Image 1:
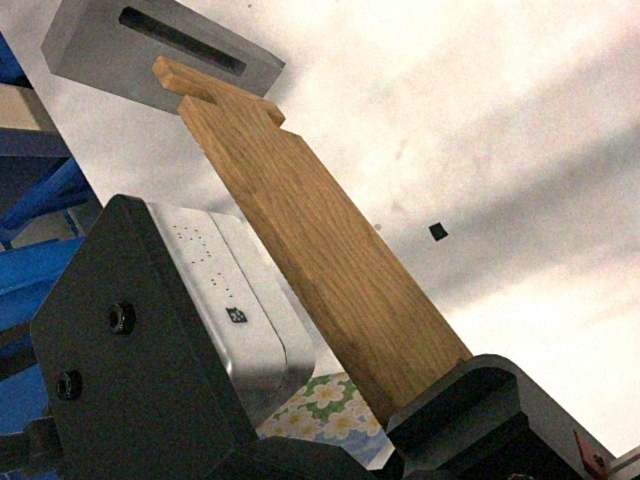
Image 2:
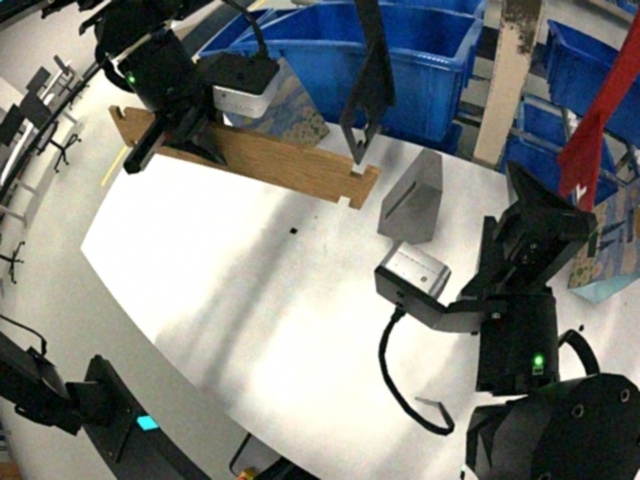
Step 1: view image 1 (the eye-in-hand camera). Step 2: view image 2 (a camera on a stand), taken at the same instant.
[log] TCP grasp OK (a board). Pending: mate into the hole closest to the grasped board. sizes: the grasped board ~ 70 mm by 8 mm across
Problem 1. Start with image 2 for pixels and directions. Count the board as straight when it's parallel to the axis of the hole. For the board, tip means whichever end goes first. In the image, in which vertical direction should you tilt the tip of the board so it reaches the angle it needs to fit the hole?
Down
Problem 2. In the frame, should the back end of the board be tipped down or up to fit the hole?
up
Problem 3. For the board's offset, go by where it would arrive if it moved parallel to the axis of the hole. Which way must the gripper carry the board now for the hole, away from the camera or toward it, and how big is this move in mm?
Toward the camera, 1.4 mm.
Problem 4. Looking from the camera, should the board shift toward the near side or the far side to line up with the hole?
Near side
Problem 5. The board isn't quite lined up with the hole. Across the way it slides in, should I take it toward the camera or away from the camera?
toward
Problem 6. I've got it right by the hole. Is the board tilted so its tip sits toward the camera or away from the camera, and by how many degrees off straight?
Tip toward the camera, 2.6°
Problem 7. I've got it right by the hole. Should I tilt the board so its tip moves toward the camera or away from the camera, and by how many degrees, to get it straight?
Tip away from the camera, 2.6°
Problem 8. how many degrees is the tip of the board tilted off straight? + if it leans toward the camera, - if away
+2.6°
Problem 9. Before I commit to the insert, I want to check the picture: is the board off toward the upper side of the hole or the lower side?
It's off toward the lower side in the picture.
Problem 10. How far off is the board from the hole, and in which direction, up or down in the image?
1.1 mm down
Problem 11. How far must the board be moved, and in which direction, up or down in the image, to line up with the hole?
1.1 mm up
